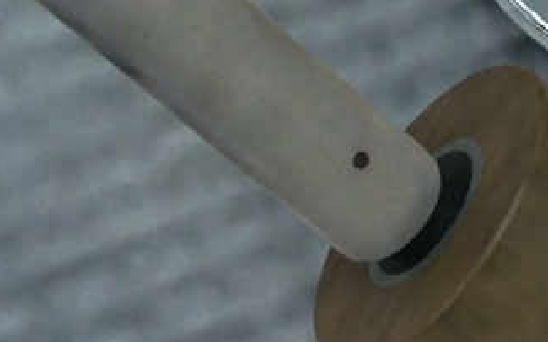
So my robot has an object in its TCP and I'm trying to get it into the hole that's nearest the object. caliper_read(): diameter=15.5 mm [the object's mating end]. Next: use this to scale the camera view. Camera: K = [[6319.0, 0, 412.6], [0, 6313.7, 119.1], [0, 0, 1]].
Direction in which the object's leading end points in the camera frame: [0.66, 0.56, 0.49]
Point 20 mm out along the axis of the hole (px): [293, 123]
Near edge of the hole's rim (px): [449, 229]
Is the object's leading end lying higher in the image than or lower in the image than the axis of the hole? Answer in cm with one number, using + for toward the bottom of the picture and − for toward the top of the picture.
0.2
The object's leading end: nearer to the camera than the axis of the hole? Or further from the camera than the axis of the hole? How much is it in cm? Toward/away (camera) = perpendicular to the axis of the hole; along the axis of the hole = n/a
0.2 cm nearer
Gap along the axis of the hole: 0.3 cm
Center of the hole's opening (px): [425, 212]
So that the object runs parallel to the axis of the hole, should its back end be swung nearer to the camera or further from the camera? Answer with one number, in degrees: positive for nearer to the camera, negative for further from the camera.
-7.0
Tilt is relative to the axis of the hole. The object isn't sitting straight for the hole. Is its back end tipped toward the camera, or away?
Toward
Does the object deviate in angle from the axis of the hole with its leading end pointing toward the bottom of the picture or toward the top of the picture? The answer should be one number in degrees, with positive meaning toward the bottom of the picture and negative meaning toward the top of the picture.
5.0
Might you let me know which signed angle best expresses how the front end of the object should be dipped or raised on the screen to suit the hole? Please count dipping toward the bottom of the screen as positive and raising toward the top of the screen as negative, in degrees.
-5.0°
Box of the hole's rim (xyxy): [377, 150, 472, 275]
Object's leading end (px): [400, 215]
